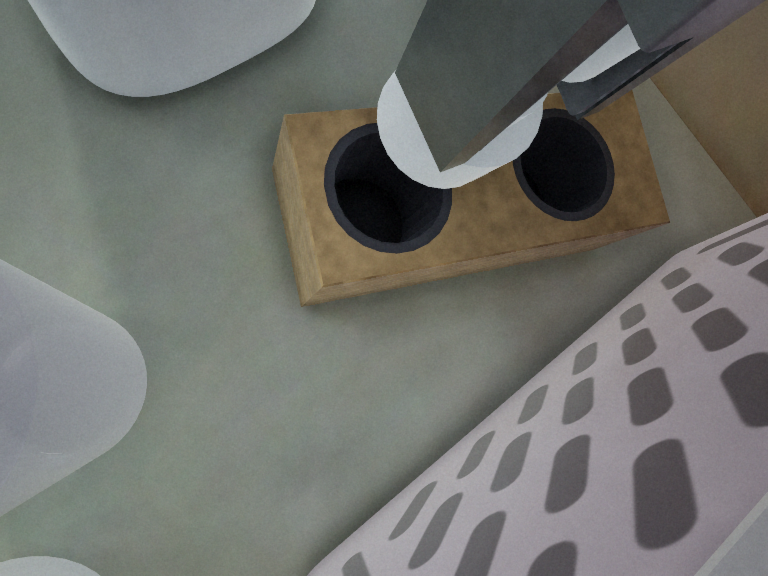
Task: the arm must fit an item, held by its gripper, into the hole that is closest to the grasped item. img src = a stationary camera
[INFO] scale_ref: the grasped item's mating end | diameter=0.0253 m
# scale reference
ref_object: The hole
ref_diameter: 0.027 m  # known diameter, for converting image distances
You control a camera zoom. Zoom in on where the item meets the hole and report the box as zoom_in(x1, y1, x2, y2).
zoom_in(290, 10, 550, 270)
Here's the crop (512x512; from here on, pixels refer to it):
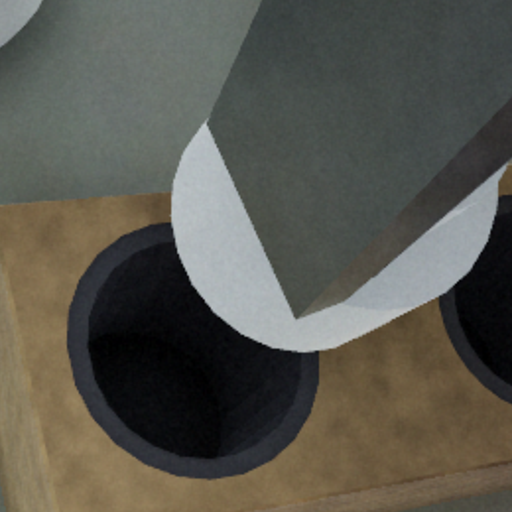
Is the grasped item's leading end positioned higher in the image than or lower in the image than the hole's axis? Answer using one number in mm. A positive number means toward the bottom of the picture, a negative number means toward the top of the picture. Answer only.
-3.2
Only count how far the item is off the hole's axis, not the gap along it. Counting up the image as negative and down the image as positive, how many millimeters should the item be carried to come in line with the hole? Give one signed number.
+3.2 mm
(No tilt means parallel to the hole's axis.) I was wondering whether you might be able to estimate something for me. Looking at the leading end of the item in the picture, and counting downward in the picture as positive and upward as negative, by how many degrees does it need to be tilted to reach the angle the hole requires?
+4°
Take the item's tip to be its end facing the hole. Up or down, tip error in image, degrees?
Up 4°
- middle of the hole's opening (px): (197, 348)
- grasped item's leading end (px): (292, 225)
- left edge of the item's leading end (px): (168, 205)
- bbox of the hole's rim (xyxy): [87, 240, 300, 459]
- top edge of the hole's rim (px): (197, 241)
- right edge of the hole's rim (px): (303, 359)
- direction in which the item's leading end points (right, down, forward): [-0.31, 0.09, 0.95]
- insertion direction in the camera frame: [-0.28, 0.16, 0.95]
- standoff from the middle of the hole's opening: 26.1 mm
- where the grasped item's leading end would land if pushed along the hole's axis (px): (209, 324)
